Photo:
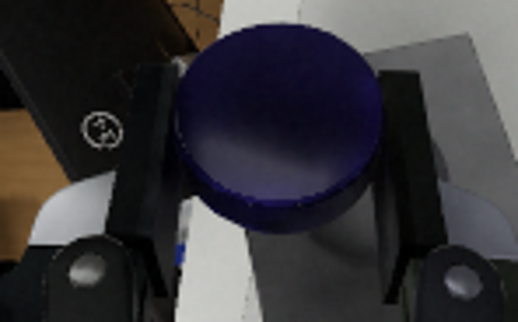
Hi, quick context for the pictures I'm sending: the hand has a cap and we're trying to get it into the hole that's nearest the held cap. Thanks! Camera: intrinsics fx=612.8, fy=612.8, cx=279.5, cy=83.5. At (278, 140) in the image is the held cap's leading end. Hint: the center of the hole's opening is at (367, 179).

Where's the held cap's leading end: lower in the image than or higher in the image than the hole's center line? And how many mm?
1 mm higher
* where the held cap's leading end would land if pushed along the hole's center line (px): (274, 176)
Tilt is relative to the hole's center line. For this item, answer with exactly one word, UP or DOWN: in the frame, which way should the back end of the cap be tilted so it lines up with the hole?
DOWN
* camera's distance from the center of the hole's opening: 16.2 cm
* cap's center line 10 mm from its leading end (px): (279, 118)
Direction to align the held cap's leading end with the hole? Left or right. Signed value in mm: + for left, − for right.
-24
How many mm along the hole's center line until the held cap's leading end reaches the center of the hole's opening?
Can't tell exactly from this far: about 25 to 42 mm. A closer look would settle it.
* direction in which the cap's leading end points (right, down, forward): [-0.01, 0.51, 0.86]
